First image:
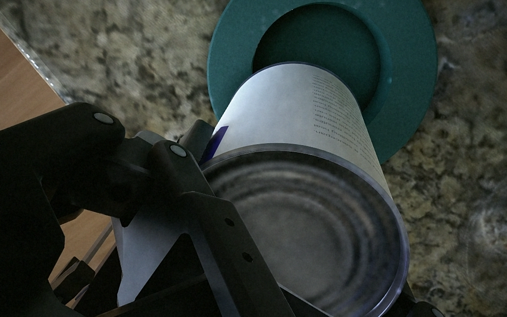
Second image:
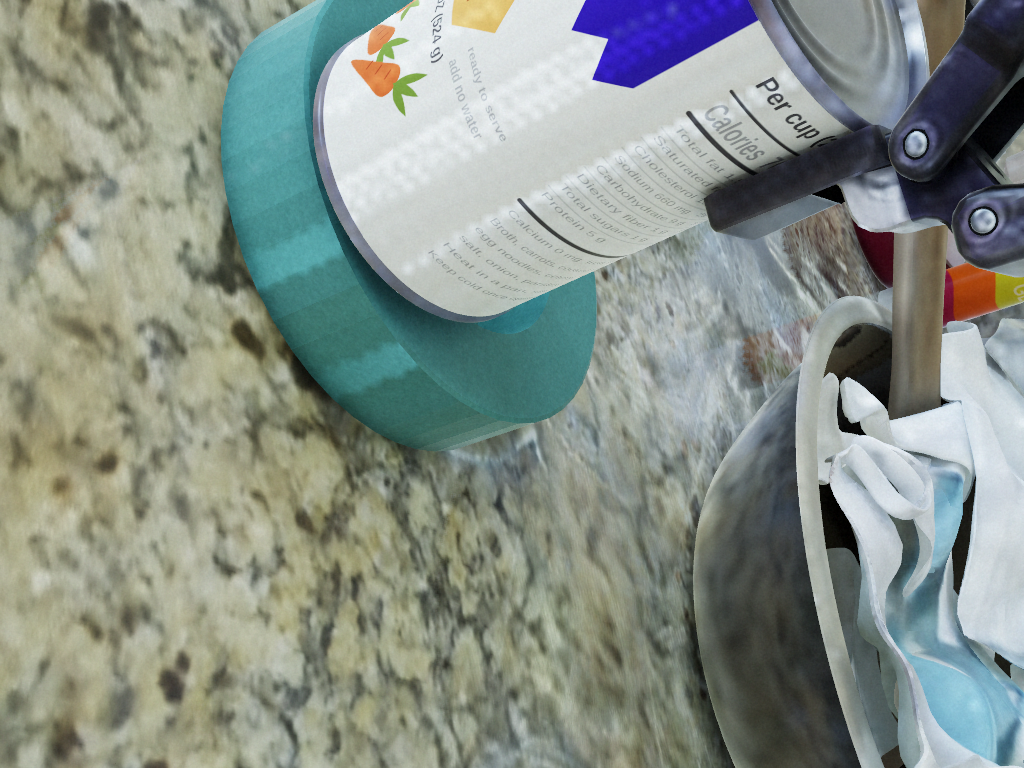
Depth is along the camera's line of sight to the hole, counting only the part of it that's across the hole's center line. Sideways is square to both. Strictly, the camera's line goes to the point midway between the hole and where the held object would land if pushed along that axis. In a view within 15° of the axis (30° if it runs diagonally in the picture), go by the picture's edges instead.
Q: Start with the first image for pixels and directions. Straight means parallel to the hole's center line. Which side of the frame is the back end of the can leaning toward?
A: Left

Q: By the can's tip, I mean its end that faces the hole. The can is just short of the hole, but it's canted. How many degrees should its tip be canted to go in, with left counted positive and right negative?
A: +5°

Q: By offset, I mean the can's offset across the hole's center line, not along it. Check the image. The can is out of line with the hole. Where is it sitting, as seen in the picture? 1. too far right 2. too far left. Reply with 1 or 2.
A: 2

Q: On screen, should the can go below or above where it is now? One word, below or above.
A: above

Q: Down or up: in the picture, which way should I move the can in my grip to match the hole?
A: up

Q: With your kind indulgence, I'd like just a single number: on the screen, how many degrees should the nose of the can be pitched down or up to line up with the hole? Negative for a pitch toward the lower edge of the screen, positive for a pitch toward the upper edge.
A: -6°
